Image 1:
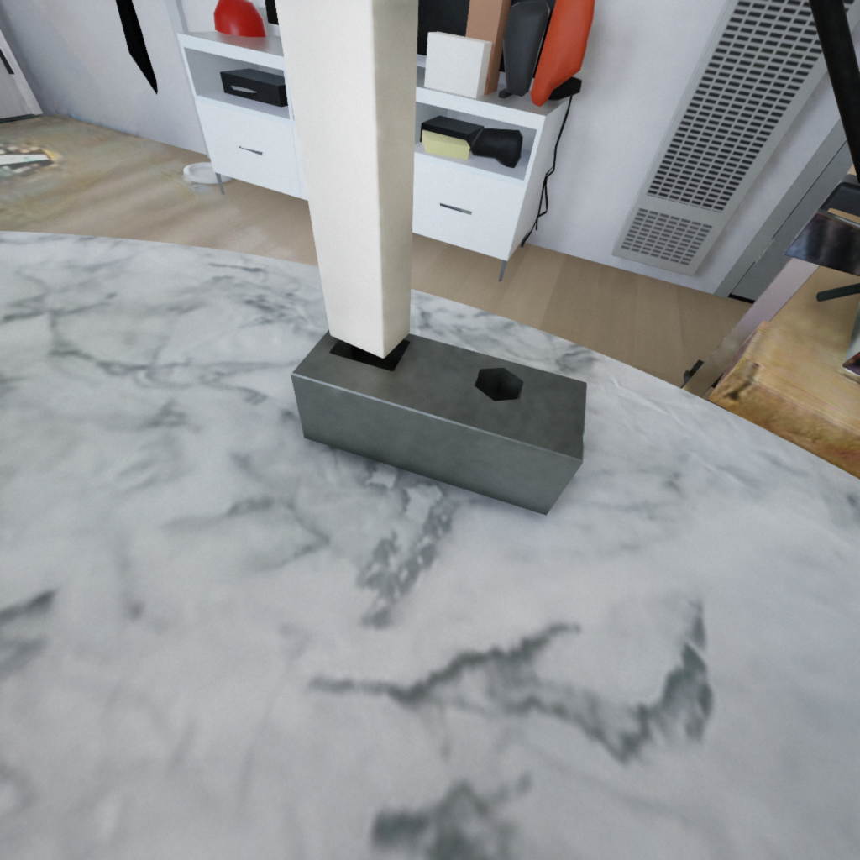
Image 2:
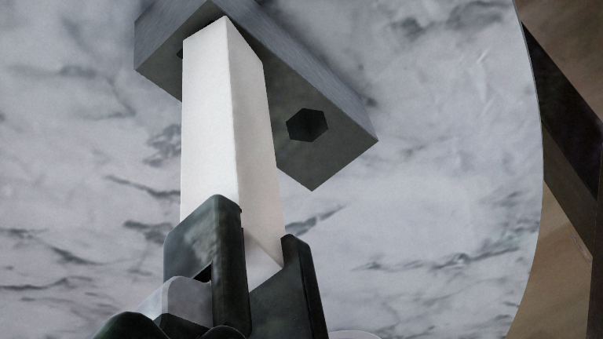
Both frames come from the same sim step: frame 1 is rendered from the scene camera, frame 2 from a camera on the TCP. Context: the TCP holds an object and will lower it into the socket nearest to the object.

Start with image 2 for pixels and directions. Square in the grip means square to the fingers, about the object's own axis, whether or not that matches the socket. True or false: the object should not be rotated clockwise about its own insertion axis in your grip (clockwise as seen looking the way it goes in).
True
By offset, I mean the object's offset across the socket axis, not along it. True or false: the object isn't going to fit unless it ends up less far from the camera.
False
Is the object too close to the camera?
Yes.
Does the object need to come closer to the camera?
No.
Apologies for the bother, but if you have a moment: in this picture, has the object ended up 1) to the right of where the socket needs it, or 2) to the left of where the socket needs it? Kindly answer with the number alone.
1
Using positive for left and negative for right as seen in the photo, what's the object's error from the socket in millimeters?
-1.8 mm
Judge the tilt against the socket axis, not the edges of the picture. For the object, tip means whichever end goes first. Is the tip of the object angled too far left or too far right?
Too far right
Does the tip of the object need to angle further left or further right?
Further left
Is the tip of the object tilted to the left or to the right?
The tip is tilted to the right.
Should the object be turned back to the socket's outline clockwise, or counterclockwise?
counterclockwise
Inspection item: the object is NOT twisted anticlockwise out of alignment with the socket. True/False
True
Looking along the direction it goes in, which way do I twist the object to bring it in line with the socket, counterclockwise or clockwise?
Twist it 12.0° counterclockwise.
